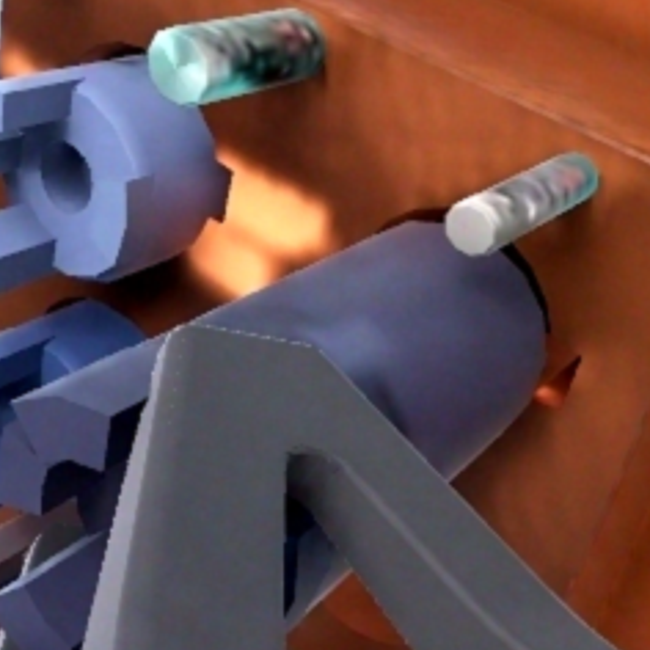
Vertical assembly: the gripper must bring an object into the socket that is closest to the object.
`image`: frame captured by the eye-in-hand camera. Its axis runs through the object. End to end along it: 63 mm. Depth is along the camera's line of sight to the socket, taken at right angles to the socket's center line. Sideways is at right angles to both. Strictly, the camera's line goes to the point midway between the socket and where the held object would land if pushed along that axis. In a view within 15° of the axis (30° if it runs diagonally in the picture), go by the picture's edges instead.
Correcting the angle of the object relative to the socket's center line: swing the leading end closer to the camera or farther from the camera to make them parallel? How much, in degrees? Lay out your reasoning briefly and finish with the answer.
If it were straight, the object would be seen about 36° from end-on
It's seen about 33° from end-on
Its back end leans 36 - 33 = 3° closer to the camera, so its leading end points farther from the camera
Answer: Closer, 3 deg

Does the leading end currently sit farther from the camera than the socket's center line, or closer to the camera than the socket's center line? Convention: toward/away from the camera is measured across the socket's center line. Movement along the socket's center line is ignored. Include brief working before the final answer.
Leading end at (443, 333), socket at (461, 322)
Gap along the axis ≈ 5.6 mm
Pushed straight in, it lands at (465, 319)
Its miss has a component of 4.6 px closer to the camera
Scale that way ≈ 6.36 px/mm
Offset = 4.6 / 6.36 = 0.7 mm
Answer: Closer
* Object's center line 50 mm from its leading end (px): (190, 503)
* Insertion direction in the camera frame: [0.51, -0.33, 0.80]
